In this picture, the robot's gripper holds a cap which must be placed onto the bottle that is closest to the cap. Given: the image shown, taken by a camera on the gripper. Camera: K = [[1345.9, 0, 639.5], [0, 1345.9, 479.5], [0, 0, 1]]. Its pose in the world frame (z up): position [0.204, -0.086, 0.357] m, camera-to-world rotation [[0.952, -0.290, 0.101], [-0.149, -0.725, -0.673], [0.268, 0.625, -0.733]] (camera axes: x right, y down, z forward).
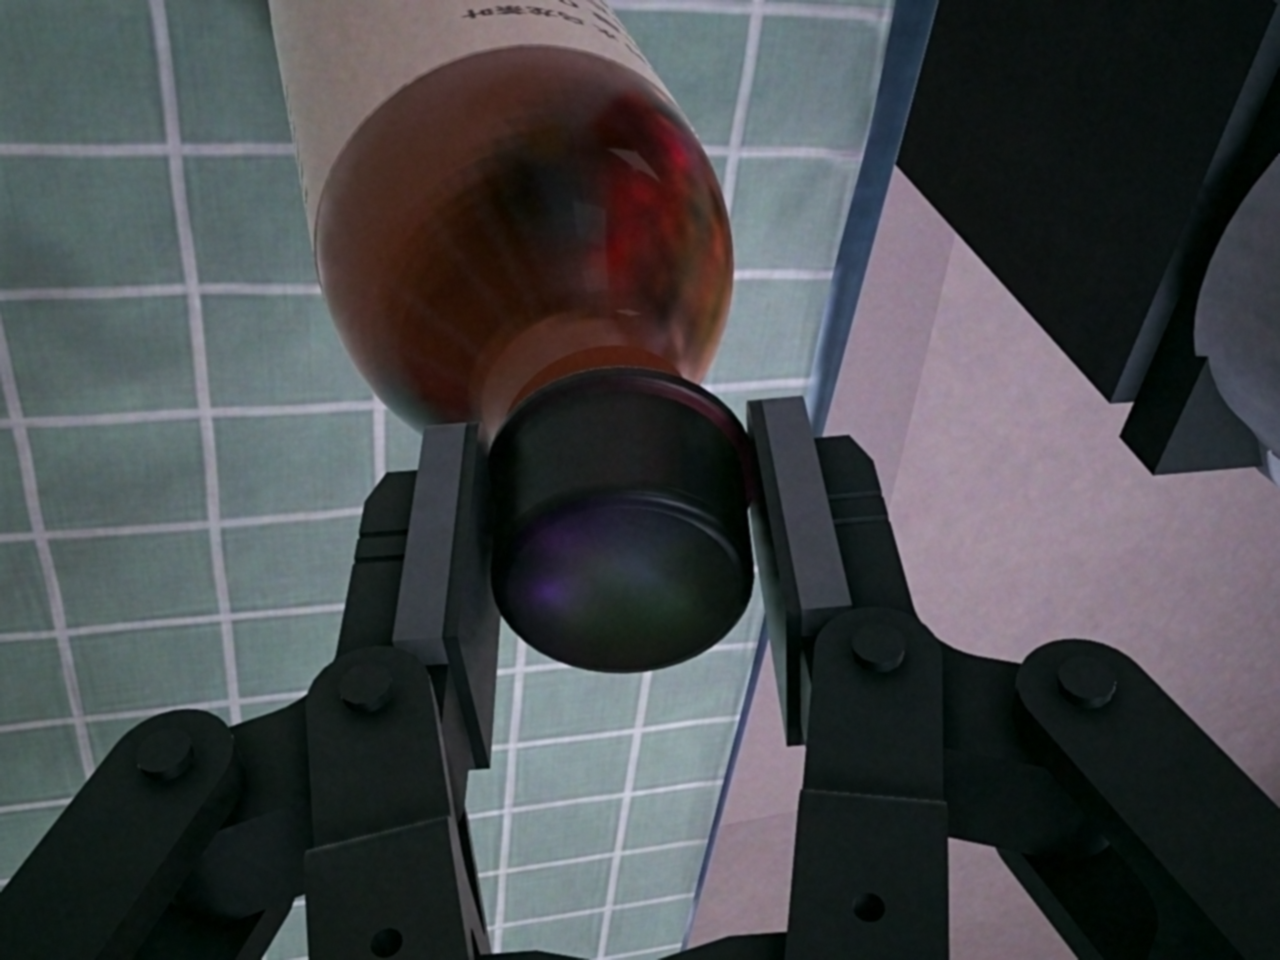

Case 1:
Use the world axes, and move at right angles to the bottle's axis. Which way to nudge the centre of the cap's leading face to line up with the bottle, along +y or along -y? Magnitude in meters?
-y, 0.0023 m
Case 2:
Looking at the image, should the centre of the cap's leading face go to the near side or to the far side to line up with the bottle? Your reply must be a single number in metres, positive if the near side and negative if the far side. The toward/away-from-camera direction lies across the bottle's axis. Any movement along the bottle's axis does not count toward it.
-0.0022
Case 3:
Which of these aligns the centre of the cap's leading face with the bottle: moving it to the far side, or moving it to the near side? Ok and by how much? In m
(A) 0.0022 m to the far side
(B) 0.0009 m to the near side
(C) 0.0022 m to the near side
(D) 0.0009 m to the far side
A
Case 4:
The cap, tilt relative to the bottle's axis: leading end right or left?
Right
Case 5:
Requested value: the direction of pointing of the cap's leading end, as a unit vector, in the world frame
[0.25, -0.03, -0.97]
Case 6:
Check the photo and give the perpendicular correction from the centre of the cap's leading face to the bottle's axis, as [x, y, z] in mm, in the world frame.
[-0.2, -2.3, 0.0]
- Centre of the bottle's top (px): [598, 427]
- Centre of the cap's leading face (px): [621, 473]
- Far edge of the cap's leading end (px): [657, 564]
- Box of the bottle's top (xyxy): [501, 345, 692, 503]
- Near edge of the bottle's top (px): [568, 353]
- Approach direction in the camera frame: [-0.27, -0.63, 0.73]
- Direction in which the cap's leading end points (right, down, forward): [-0.02, -0.66, 0.76]
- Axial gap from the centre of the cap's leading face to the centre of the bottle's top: 0.0125 m
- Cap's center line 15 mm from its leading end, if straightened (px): [654, 552]
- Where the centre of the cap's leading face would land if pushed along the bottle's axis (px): [597, 414]
